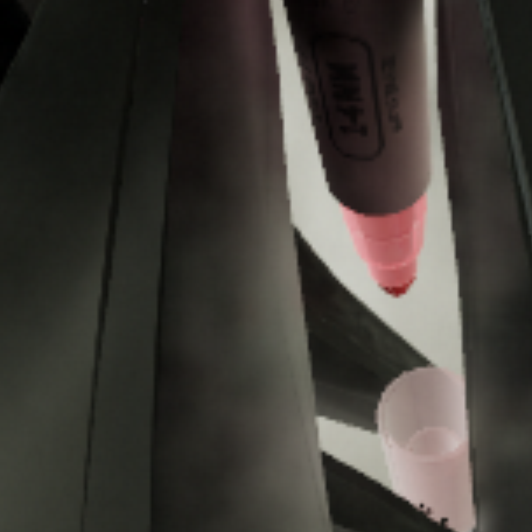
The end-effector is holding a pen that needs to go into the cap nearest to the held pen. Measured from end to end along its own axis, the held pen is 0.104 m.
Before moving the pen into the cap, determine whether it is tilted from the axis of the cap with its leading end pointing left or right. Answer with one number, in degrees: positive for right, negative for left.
-0.2
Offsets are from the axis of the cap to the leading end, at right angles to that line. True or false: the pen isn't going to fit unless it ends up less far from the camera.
True
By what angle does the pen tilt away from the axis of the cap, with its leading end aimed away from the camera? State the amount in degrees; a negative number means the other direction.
0.2
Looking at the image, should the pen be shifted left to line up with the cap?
No
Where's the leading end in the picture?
(395, 291)
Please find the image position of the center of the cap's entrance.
(429, 413)
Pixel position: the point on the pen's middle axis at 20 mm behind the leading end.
(382, 207)
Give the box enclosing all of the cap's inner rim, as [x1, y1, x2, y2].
[384, 372, 475, 455]
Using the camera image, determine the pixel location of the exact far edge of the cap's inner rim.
(423, 373)
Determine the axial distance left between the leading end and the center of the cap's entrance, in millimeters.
0.9
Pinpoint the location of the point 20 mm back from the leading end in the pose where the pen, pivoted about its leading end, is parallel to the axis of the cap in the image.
(382, 206)
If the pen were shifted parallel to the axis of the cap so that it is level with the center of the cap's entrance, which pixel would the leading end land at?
(396, 294)
